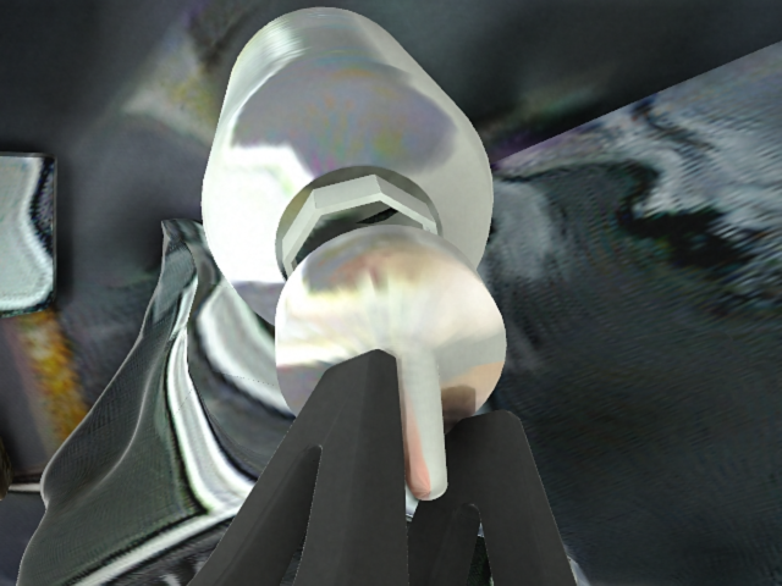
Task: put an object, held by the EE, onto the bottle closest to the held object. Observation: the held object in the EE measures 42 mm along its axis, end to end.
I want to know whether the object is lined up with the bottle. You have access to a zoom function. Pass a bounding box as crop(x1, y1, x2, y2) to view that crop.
crop(80, 80, 560, 560)
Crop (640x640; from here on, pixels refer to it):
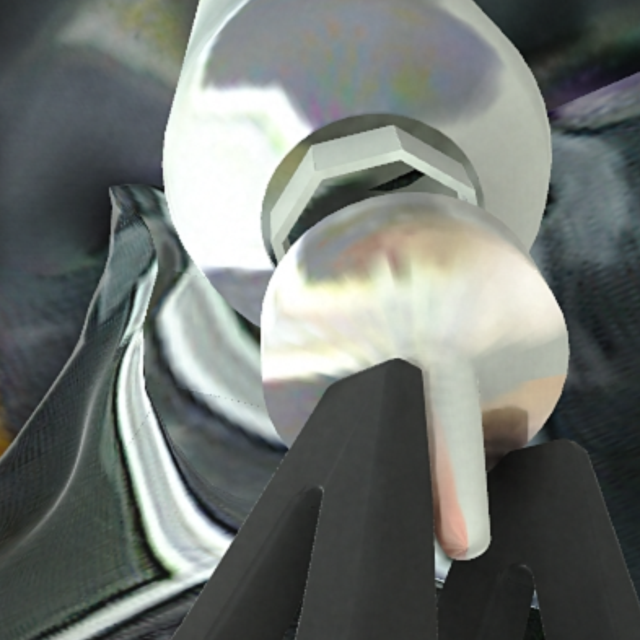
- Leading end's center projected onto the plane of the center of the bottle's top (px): [390, 269]

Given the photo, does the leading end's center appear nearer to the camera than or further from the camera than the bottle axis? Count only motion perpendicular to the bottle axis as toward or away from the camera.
Further

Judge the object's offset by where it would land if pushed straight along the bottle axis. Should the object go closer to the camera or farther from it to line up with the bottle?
Closer
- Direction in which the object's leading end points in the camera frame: [-0.16, -0.48, 0.87]
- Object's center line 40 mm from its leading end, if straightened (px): [460, 536]
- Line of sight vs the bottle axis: 28°

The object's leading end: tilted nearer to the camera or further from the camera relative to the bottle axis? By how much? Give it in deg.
0°
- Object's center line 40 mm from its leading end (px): [464, 535]
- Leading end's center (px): [403, 320]
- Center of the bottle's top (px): [383, 254]
